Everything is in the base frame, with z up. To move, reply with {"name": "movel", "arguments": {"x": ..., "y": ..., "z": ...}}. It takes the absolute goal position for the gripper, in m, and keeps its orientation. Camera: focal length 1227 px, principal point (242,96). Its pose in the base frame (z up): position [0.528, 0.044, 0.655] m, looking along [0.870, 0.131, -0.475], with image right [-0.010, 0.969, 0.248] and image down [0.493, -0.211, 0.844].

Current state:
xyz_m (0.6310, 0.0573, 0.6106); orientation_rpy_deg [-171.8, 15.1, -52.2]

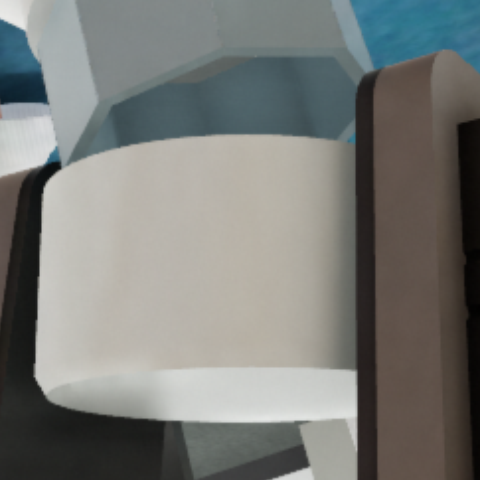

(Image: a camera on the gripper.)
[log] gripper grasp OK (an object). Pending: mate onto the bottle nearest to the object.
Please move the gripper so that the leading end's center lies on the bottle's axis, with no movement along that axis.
{"name": "movel", "arguments": {"x": 0.6302, "y": 0.0572, "z": 0.6106}}
